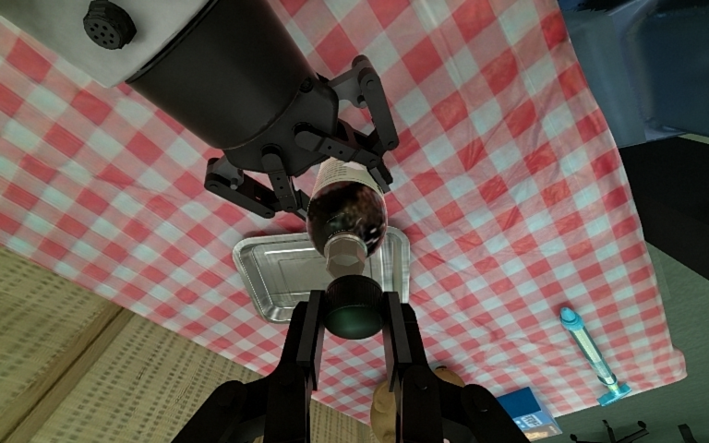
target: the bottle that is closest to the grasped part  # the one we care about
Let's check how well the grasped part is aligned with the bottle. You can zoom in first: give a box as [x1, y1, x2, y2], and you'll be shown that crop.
[260, 200, 420, 360]
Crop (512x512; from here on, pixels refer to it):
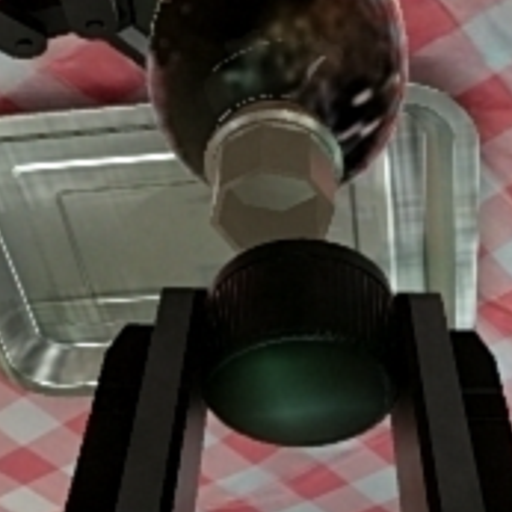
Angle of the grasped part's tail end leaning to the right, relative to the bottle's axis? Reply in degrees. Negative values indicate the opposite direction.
-1
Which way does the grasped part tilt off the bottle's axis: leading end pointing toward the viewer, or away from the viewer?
Toward
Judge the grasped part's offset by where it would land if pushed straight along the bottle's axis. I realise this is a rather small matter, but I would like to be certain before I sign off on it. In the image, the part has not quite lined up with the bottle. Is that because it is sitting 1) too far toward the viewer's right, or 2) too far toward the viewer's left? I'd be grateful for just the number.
1
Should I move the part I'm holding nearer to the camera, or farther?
I should move it farther.
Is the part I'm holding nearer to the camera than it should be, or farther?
It's nearer than it should be.
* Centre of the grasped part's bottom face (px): (301, 300)
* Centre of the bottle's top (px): (272, 216)
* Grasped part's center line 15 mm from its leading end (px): (300, 383)
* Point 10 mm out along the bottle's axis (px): (271, 253)
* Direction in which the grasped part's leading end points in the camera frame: [0.01, -0.58, 0.81]
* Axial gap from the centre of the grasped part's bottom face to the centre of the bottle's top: 26 mm
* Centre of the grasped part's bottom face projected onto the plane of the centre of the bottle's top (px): (300, 192)
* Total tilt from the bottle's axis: 3 degrees
